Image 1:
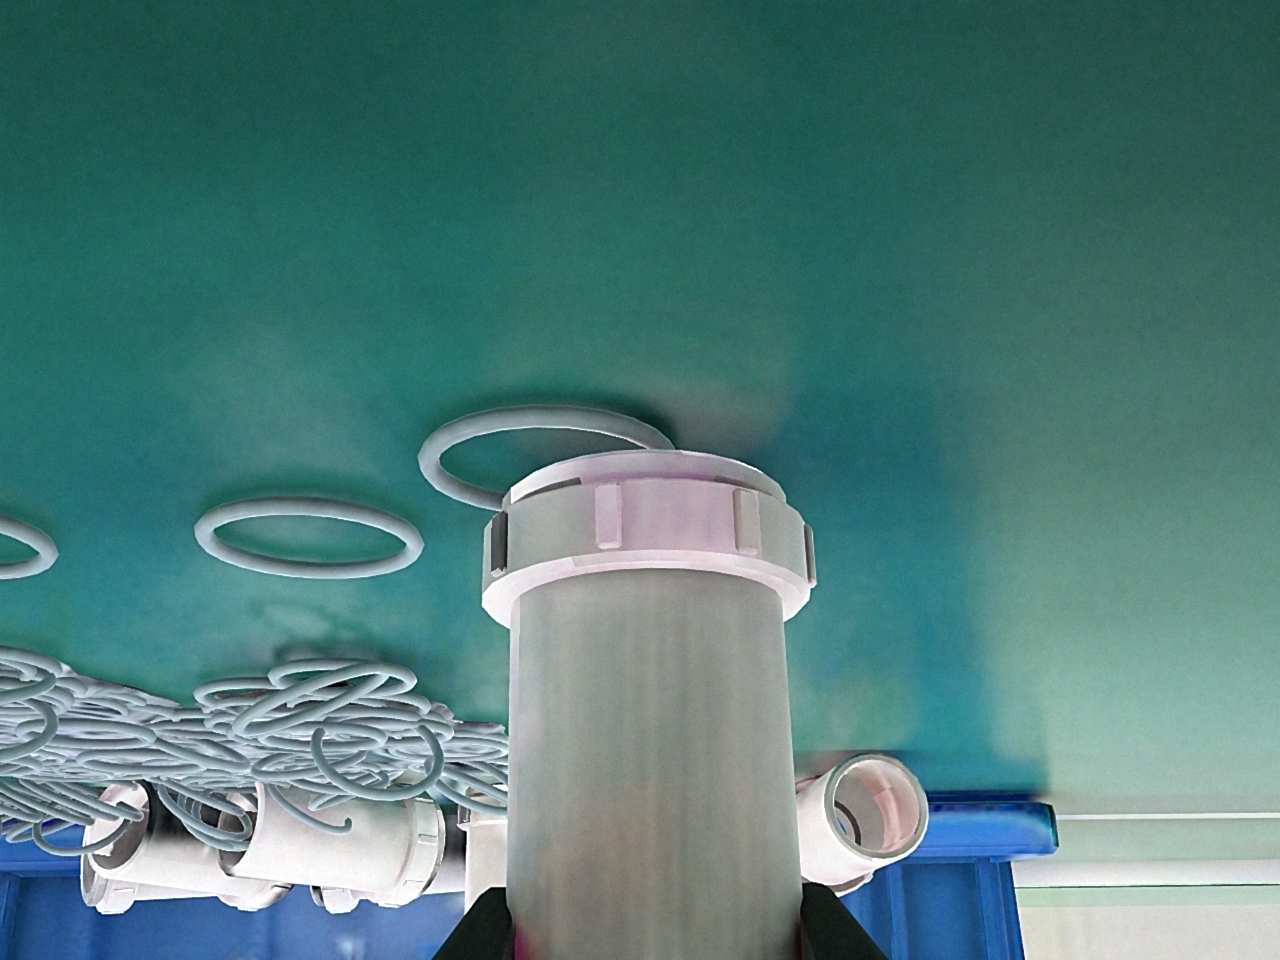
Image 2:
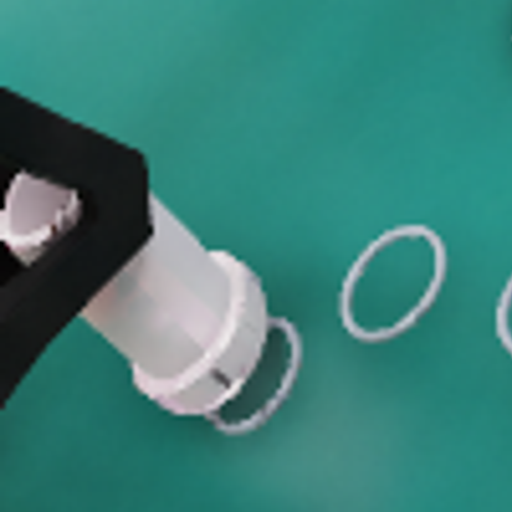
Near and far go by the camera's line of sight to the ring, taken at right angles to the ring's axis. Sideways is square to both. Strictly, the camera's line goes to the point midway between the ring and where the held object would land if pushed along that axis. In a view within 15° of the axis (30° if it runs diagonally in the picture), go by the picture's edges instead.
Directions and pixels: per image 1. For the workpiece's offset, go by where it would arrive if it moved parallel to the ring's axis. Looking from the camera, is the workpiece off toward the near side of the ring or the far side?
Far side
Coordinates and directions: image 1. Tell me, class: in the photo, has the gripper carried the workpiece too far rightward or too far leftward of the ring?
It has carried it too far rightward.
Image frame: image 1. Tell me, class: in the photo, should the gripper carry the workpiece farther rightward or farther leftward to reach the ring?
It should carry it farther leftward.
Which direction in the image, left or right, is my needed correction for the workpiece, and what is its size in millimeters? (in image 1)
Left, 9 mm
